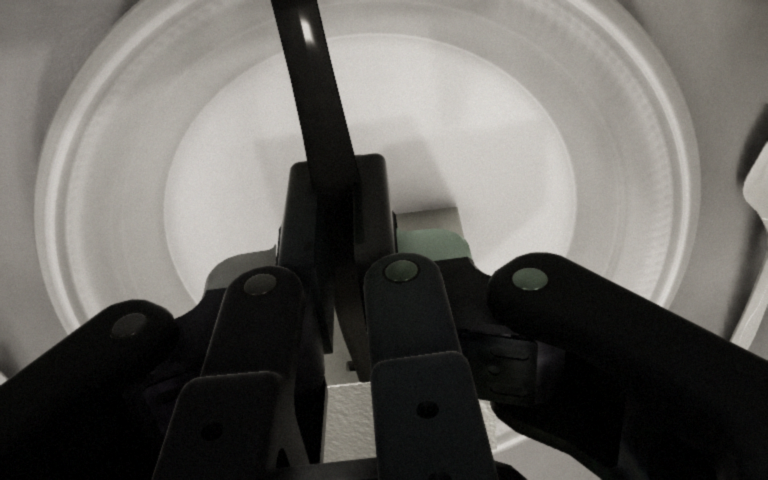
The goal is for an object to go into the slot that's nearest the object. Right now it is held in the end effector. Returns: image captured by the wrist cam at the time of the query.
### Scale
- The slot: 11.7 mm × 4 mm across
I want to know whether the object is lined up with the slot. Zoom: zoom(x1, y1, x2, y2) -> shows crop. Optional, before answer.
zoom(330, 260, 510, 440)
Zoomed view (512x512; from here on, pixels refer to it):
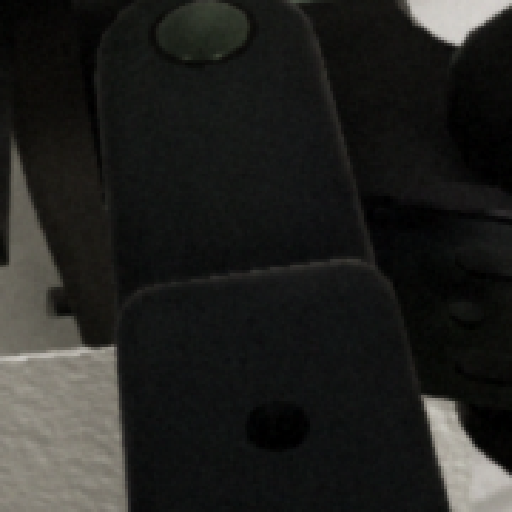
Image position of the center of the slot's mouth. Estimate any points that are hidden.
(105, 297)
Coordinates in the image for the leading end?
(126, 339)
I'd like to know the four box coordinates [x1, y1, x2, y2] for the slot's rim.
[45, 275, 165, 319]
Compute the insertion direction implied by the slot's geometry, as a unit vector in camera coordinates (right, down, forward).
[0.13, 0.81, 0.58]
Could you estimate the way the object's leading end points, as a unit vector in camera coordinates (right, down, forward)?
[0.12, 0.72, 0.69]
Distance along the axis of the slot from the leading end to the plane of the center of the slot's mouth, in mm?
2 mm
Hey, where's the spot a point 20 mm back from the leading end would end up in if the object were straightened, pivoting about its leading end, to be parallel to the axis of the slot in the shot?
(94, 181)
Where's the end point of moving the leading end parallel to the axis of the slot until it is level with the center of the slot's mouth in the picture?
(129, 356)
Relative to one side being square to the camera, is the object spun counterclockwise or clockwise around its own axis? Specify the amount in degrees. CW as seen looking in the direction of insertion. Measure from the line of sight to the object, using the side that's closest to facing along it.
clockwise, 2°
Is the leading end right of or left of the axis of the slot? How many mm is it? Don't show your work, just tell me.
right, 1 mm
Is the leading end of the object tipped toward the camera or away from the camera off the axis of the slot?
away
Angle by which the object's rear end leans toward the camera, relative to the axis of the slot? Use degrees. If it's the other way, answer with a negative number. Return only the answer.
+8
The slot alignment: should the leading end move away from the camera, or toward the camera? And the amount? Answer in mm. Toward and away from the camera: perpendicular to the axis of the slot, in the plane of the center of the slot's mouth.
away, 8 mm
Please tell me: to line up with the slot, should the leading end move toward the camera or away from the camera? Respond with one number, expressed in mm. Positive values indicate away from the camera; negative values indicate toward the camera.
+8
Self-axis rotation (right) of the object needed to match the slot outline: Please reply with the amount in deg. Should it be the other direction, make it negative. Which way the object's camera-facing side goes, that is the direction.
-7
